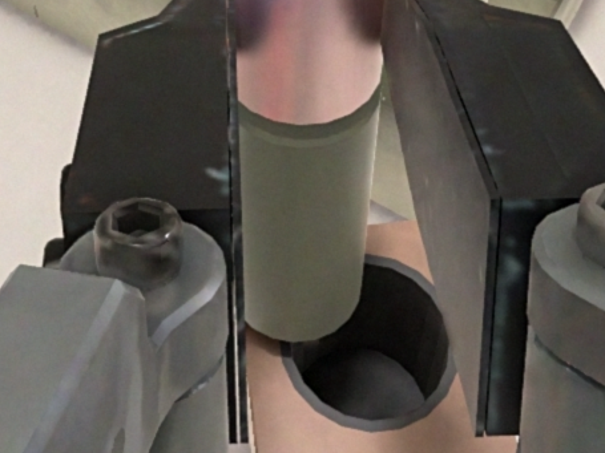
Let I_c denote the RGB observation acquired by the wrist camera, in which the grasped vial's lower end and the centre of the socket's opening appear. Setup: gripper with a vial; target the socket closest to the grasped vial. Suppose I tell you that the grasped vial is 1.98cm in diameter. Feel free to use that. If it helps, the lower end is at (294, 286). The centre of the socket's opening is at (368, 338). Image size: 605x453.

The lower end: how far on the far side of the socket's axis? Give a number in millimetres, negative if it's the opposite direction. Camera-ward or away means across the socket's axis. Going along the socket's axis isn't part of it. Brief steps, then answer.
Lower end at (294, 286), socket at (368, 338)
Gap along the axis ≈ 2.6 mm
Pushed straight in, it lands at (293, 293)
Its miss has a component of 36.2 px further from the camera
Scale that way ≈ 6.48 px/mm
Offset = 36.2 / 6.48 = 5.6 mm
So: 5.6
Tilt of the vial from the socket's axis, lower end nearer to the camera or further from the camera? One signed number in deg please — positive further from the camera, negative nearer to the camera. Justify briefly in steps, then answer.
If it were straight, the vial would be seen about 24° from end-on
It's seen about 31° from end-on
Its rear end leans 31 - 24 = 7° further from the camera, so its lower end points nearer to the camera
So: -7
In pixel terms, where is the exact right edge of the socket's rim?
(449, 347)
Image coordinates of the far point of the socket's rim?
(372, 263)
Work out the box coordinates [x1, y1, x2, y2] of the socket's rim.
[289, 263, 448, 420]
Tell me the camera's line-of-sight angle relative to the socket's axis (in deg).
22
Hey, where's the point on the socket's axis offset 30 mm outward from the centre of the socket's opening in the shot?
(381, 244)
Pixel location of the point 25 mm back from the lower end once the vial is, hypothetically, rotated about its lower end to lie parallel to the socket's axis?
(294, 205)
